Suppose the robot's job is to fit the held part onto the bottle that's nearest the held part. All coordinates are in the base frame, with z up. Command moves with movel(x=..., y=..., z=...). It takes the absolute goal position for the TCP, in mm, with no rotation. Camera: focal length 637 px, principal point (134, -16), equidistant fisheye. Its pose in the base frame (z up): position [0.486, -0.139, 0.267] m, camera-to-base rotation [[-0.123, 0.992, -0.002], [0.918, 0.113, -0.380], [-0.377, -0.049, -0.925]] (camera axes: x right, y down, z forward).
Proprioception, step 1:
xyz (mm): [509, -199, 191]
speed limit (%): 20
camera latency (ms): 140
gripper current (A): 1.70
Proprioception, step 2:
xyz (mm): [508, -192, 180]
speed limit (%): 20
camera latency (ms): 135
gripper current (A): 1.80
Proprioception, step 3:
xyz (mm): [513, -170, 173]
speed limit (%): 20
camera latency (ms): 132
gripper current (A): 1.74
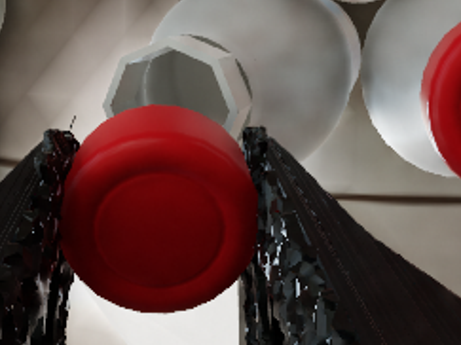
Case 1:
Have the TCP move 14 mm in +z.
movel(x=513, y=-170, z=187)
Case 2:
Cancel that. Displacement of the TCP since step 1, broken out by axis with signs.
[4, 29, -18]
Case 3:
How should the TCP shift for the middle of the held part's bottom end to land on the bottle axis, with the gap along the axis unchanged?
movel(x=501, y=-173, z=173)
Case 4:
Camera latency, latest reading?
132 ms
